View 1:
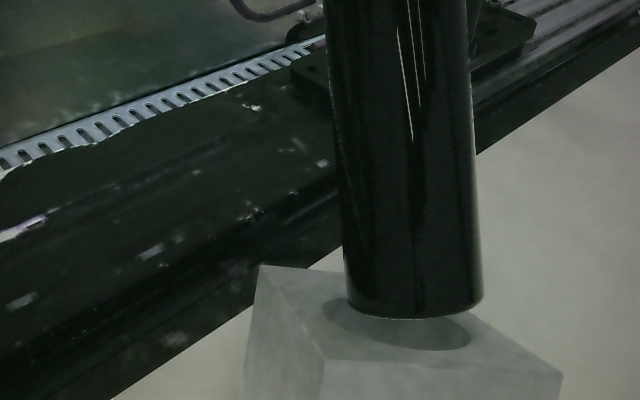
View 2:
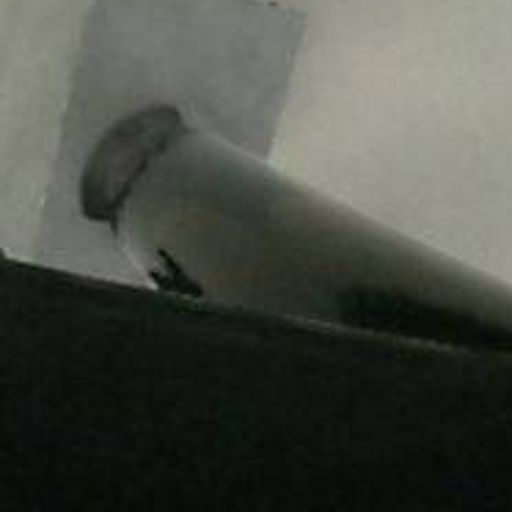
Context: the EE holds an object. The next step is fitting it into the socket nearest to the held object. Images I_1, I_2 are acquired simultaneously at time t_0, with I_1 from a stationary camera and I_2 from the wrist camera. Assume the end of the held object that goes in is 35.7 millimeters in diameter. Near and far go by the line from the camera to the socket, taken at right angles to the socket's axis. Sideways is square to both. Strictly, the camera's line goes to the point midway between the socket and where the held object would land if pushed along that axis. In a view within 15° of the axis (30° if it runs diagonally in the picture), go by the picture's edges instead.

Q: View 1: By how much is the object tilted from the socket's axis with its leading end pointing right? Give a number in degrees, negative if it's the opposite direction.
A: 15
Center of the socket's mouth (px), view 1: (395, 320)
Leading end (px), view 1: (415, 302)
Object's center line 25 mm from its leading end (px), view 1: (407, 207)
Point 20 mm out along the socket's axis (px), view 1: (409, 247)
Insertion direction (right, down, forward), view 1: [-0.17, 0.98, 0.11]
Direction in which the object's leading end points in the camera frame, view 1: [0.08, 0.99, 0.07]
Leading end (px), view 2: (178, 199)
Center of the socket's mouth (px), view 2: (156, 182)
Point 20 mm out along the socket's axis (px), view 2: (194, 213)
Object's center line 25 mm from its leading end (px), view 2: (209, 225)
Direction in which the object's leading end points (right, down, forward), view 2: [-0.35, -0.07, 0.93]
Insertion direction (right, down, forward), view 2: [-0.53, -0.22, 0.82]
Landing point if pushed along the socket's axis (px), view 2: (167, 190)
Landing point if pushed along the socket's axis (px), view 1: (410, 324)
